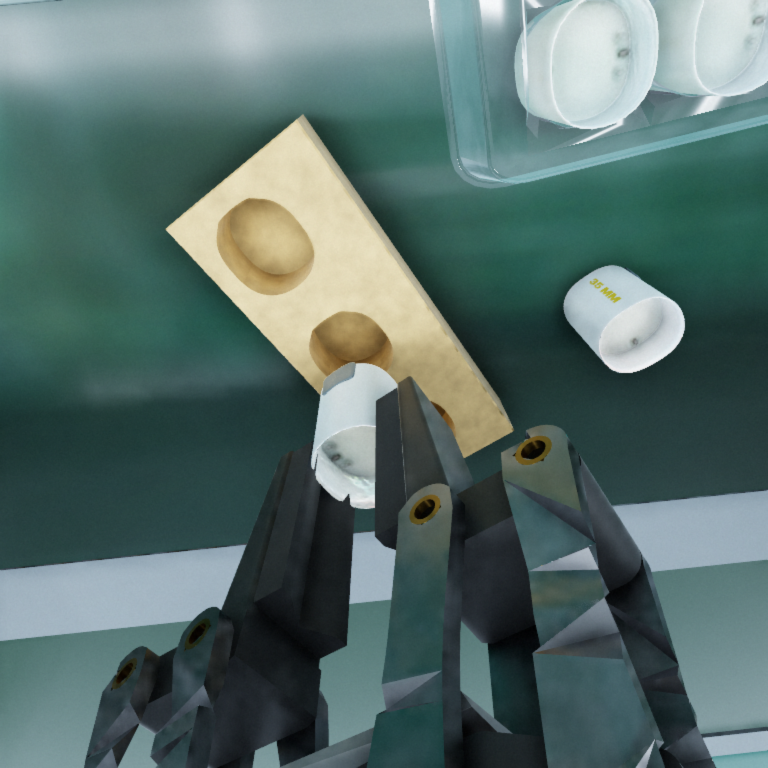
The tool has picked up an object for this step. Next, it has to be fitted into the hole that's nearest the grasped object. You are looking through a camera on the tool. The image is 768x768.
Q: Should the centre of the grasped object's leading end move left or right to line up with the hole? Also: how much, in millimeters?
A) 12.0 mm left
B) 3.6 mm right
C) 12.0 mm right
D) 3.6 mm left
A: D

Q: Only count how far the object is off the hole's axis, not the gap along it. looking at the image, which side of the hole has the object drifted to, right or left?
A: right

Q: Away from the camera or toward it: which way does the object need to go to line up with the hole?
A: toward
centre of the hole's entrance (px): (351, 350)
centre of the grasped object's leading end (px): (363, 399)
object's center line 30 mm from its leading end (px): (364, 456)
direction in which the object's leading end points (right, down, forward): [-0.05, -0.52, 0.86]
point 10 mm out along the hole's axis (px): (351, 364)
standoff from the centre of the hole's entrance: 22.0 mm
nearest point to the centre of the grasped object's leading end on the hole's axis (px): (351, 381)
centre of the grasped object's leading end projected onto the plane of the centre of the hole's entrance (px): (361, 366)
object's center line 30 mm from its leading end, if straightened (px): (366, 456)
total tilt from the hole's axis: 1°
